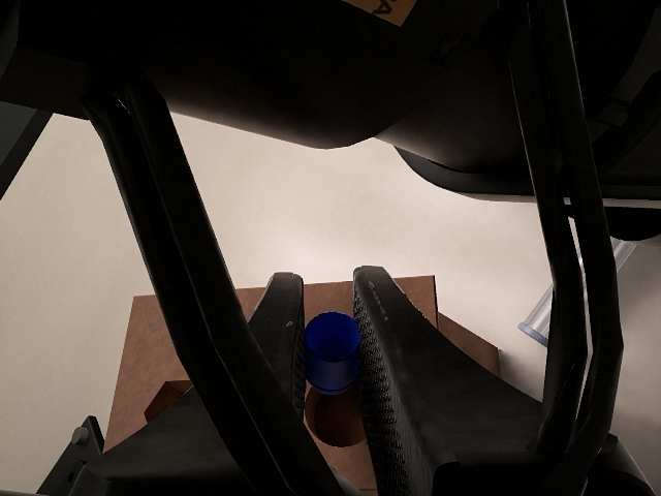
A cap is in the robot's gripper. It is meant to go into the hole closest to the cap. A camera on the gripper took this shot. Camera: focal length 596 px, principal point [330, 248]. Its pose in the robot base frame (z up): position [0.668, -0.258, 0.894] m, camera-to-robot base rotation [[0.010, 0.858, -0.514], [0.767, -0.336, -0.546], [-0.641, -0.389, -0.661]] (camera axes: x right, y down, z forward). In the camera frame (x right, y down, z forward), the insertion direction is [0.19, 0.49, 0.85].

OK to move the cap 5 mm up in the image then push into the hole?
No. That move goes the wrong way. Swing the cap's tail end 12° left and 9° down in the image, pivoting on its leading end. Shift the cap 5 mm down in the image. Then slide it straight in.
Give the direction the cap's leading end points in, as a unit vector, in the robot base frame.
[0.14, -0.65, -0.75]
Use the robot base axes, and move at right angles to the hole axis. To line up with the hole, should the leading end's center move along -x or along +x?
+x
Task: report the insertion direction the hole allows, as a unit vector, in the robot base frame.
[-0.02, -0.48, -0.88]
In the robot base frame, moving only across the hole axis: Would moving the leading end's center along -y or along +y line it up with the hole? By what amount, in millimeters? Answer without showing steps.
+y, 1 mm
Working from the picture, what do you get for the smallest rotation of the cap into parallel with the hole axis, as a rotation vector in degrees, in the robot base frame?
[12, 8, -5]
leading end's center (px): [331, 374]
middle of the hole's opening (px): [342, 406]
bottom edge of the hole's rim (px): [342, 447]
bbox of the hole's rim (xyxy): [304, 368, 381, 447]
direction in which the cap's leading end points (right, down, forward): [-0.01, 0.63, 0.78]
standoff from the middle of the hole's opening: 7 mm
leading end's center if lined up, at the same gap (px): [337, 398]
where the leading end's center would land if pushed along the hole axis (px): [337, 382]
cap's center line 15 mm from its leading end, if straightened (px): [317, 350]
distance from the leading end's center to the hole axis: 6 mm
